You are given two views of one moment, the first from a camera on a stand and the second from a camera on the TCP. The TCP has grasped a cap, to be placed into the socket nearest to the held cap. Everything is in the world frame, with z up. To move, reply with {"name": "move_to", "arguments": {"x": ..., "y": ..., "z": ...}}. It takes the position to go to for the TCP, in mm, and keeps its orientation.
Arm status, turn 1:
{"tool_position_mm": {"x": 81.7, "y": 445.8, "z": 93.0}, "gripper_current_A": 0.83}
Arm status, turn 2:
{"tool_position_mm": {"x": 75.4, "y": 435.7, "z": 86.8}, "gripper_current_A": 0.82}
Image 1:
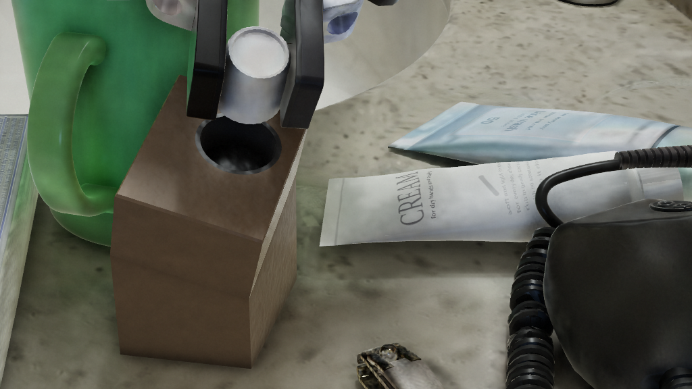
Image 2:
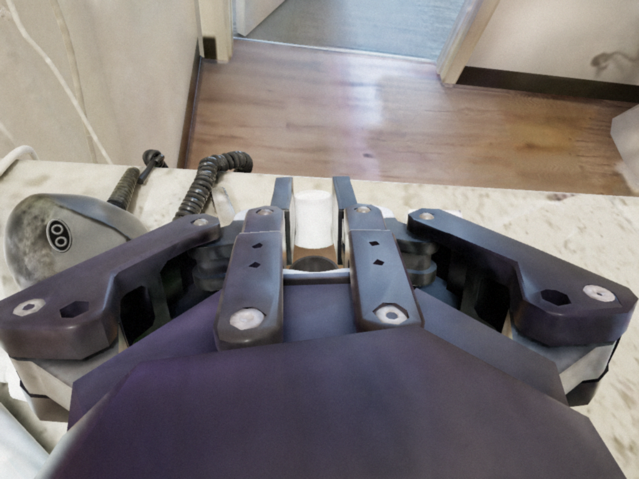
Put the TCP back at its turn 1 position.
{"name": "move_to", "arguments": {"x": 81.7, "y": 445.8, "z": 93.0}}
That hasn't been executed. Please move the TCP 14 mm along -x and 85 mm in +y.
{"name": "move_to", "arguments": {"x": 61.4, "y": 520.7, "z": 86.8}}
